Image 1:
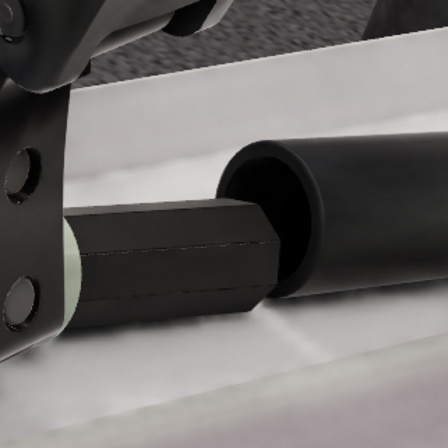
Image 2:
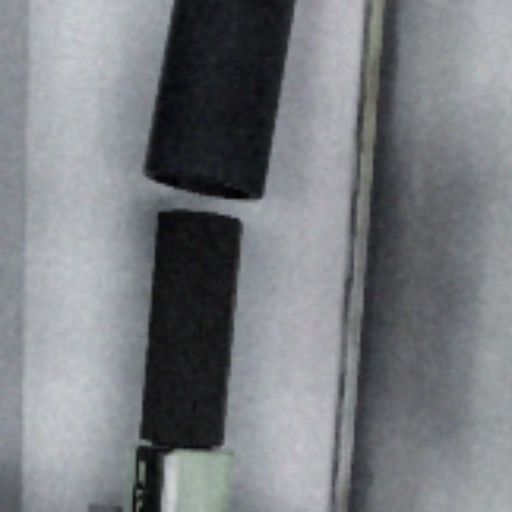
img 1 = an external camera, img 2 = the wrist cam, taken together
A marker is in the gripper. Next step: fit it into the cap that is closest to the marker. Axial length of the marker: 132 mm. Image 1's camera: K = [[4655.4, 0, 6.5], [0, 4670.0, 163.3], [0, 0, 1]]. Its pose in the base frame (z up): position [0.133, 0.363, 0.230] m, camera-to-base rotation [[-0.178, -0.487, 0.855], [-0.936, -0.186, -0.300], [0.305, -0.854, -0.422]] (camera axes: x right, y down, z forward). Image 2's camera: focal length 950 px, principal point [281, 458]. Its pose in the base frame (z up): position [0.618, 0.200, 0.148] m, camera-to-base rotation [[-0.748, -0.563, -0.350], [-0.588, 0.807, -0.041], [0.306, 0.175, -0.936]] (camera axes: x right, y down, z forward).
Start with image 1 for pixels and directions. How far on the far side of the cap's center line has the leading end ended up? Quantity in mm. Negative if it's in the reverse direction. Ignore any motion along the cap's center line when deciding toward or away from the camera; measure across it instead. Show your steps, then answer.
Image 1: leading end at [237, 254], cap at [266, 219]
Image 2: leading end at [200, 218], cap at [202, 187]
Let g be the gap along the axis, d the offset away from image 1's camera, and s the offset downward in image 1
s ≈ 3.8 mm
In image 1 it looks 3.8 mm out along the axis: 0.72 g + 0.7 d = 3.8
In image 2 it looks 0.6 mm across the axis (right is positive): -0.92 d + 0.4 s = 0.6
Solving: g = 4.3 mm, d = 1.0 mm
So: 1.0

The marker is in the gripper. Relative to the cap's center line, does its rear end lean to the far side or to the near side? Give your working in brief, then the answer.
Leading end at [237, 254]
20 mm back along its center line: [125, 263]
If it were straight, that would be at [112, 266]
The difference has a component of 11.8 px to the near side
At about 5.81 px/mm, that's 11.8 / 5.81 = 2.0 mm
Its rear end leans asin(2.0 / 20) = 6° that way, so its leading end points to the far side
So: Near side

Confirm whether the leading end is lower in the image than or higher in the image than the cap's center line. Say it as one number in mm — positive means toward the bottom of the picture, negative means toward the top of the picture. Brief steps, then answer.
Leading end at [237, 254], cap at [266, 219]
Gap along the axis ≈ 4.2 mm
Pushed straight in, it lands at [262, 252]
Its miss has a component of 32.3 px toward the bottom of the picture
Scale that way ≈ 8.42 px/mm
Offset = 32.3 / 8.42 = 3.8 mm
So: 3.8
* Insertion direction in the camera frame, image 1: [0.75, -0.05, 0.66]
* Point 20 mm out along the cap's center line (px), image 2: [180, 315]
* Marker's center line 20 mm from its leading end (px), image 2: [190, 343]
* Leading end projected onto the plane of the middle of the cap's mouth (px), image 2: [205, 191]
